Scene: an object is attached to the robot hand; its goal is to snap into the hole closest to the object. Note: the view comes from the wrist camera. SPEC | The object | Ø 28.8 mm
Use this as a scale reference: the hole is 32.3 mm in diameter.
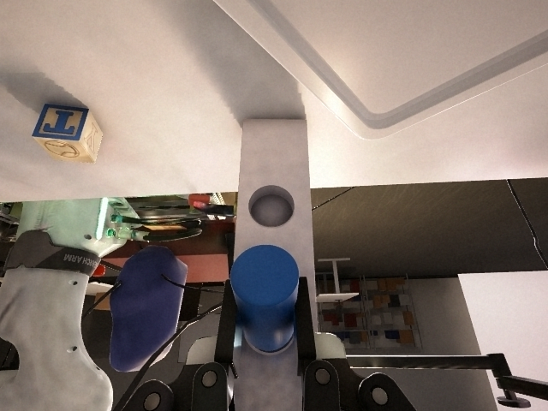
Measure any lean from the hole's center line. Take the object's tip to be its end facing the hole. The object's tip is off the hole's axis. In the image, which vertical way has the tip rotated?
Down
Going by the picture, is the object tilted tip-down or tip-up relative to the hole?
tip-down
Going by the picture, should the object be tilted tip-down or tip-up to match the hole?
tip-up
